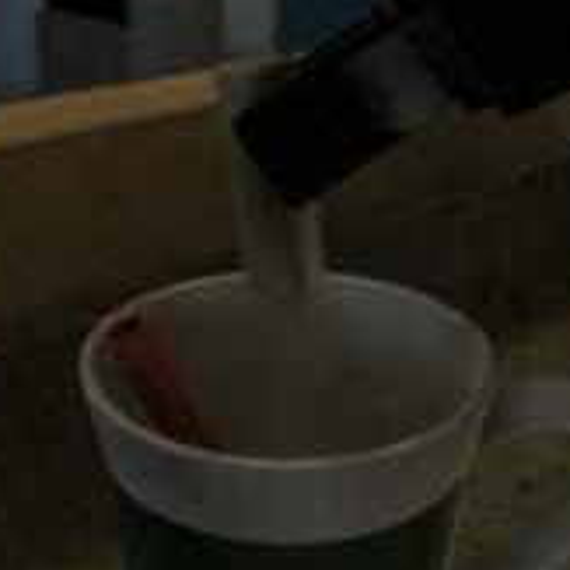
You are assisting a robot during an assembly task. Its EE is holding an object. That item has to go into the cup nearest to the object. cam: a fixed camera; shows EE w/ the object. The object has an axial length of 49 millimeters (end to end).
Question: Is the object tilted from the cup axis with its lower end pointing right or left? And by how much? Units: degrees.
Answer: Right, 8.8°

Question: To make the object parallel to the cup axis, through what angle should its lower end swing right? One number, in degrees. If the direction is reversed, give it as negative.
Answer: -8.8

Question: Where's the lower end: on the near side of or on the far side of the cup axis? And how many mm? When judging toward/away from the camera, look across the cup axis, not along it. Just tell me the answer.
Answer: Near side, 4.0 mm

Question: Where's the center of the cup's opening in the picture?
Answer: [288, 351]

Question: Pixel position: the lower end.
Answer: [287, 287]

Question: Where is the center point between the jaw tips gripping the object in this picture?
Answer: [265, 151]

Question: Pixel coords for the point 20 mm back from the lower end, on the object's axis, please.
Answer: [273, 197]

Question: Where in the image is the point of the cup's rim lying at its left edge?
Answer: [93, 346]

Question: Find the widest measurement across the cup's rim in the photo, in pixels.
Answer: 389 px

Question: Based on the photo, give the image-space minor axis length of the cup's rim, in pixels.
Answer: 186 px

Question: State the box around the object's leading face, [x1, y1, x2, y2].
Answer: [248, 273, 327, 302]

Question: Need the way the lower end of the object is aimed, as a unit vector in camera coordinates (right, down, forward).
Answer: [0.13, 0.98, 0.15]

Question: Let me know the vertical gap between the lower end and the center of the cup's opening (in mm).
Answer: 17.5 mm

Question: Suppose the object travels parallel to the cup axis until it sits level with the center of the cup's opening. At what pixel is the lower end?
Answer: [287, 359]

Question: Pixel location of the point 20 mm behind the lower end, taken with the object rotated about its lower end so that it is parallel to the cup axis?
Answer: [288, 198]

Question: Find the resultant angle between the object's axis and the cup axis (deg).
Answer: 9.7°
